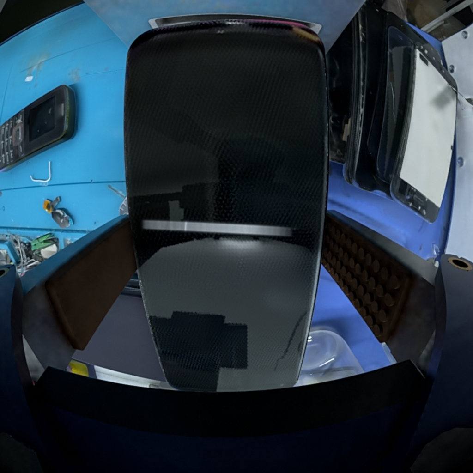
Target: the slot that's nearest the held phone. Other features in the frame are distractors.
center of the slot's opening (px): (234, 20)
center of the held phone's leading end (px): (225, 24)
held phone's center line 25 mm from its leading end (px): (225, 77)
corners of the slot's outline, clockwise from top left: (153, 19), (316, 24), (310, 35), (160, 30)
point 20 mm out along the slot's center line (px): (231, 52)
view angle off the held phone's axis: 55.1 degrees
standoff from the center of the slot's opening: 16.9 mm
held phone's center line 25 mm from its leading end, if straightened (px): (220, 75)
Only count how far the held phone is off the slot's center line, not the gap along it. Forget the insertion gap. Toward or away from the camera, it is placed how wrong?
Too much toward the camera
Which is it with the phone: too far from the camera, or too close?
Too close to the camera, 17.6 mm.
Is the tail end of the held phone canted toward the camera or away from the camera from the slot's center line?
away
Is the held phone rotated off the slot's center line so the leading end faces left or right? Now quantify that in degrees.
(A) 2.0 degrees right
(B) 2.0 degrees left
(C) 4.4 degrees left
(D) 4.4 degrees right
C
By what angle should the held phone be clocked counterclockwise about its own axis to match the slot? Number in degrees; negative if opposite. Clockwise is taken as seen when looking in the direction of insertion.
0.9
